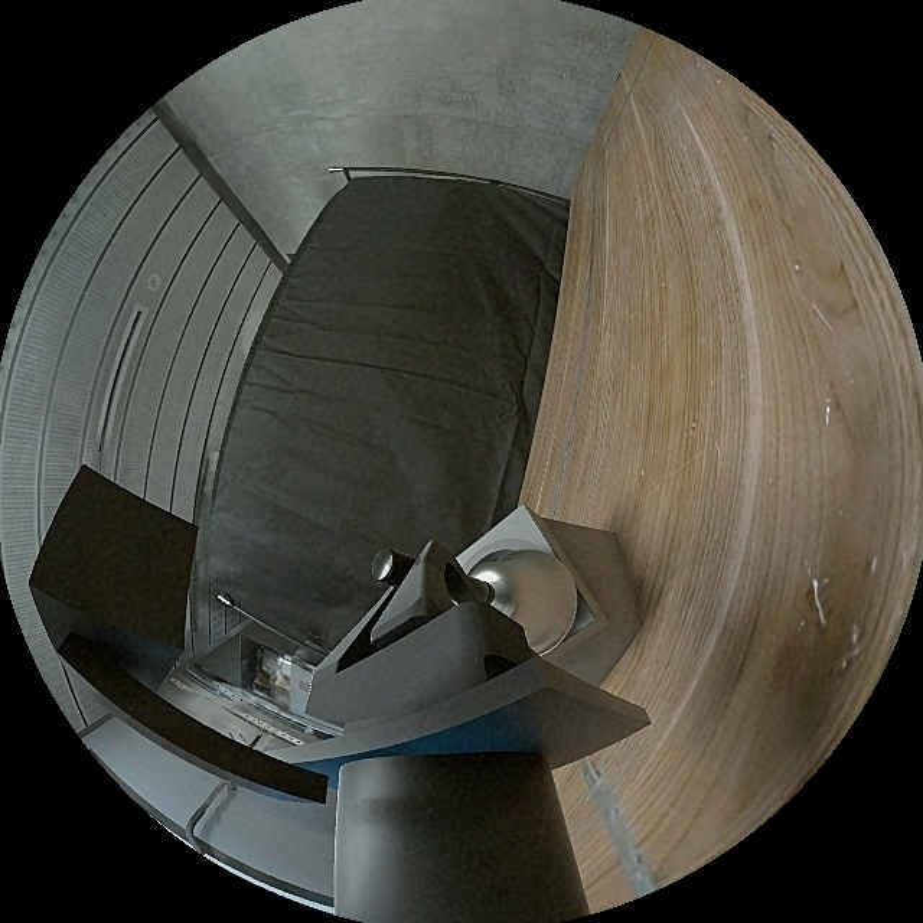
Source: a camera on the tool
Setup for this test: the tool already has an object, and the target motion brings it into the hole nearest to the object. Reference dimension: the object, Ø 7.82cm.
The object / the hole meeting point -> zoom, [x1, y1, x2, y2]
[260, 400, 660, 800]
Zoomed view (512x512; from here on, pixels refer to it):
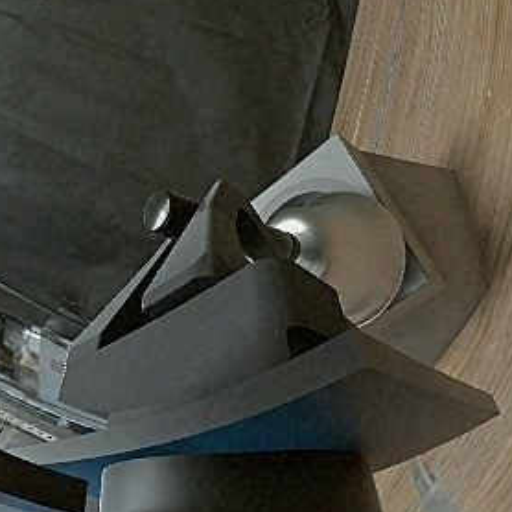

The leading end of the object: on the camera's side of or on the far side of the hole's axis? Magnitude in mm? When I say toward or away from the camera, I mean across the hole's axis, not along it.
camera's side, 24.3 mm

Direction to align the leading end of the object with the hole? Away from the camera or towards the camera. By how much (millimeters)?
away, 24.3 mm

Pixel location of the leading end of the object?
[335, 261]

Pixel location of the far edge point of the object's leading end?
[278, 242]

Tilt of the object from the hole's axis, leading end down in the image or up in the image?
up

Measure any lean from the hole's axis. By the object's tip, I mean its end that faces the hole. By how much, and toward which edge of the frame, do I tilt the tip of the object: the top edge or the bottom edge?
2° toward the bottom edge

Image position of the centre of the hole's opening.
[305, 254]

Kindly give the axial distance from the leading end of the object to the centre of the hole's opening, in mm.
6.4 mm

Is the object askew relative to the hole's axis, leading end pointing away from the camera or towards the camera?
away

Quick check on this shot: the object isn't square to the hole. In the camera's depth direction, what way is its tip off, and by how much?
Away from the camera, 5°
